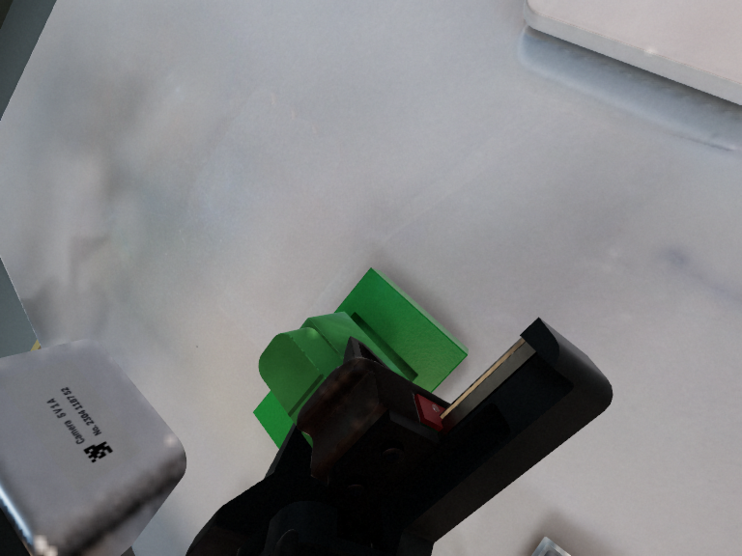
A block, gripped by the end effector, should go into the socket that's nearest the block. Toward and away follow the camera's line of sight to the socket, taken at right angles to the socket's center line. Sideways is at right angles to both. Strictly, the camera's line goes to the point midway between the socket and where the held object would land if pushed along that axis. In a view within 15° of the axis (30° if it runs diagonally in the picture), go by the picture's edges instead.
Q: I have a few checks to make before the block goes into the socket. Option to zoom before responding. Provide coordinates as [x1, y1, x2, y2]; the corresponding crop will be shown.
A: [280, 270, 460, 450]
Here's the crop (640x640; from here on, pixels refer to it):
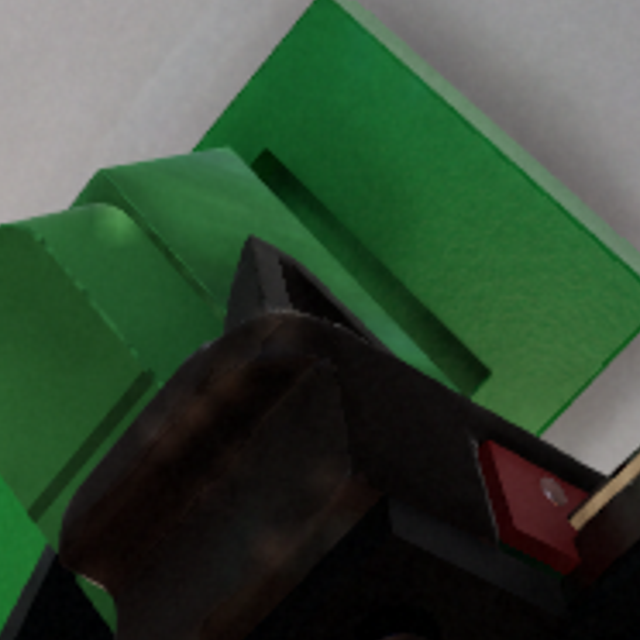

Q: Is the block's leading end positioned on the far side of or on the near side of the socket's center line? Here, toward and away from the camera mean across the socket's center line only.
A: near side

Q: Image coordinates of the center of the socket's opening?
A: (323, 311)

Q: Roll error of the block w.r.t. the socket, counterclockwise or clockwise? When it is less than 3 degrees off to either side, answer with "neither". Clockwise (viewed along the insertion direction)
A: neither

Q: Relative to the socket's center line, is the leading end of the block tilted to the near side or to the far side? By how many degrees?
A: near side, 5.1 degrees

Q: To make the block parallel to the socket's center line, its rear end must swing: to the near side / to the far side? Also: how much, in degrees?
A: near side, 5.1 degrees

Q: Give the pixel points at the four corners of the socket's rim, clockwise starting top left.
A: (265, 146), (493, 373), (386, 488), (174, 256)

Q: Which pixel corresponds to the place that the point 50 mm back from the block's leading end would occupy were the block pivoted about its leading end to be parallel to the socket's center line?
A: (146, 411)

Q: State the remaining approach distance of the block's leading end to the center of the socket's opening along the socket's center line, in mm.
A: 25.7 mm

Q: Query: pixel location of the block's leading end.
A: (292, 329)

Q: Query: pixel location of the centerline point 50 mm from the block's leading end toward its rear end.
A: (122, 428)

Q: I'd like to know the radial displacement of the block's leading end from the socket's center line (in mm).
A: 4.0 mm
